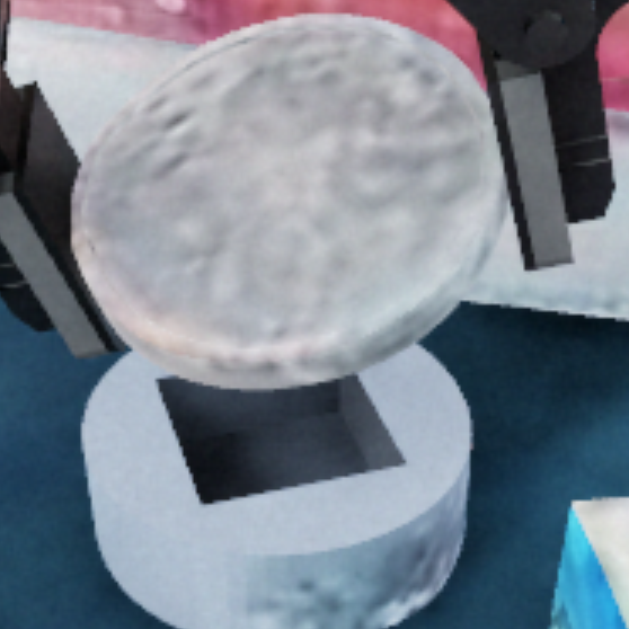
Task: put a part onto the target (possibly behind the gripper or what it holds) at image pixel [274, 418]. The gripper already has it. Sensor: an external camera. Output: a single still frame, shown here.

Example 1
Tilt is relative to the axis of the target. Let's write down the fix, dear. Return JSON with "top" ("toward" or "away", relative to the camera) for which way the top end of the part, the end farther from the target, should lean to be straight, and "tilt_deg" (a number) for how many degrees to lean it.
{"top": "away", "tilt_deg": 20.4}

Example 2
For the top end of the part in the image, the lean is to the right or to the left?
left

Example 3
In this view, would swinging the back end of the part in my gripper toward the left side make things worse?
Yes

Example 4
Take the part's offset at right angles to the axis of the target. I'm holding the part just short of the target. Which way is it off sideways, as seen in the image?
Right.

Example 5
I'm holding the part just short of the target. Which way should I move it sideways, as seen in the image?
Left.

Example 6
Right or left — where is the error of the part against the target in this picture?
Right
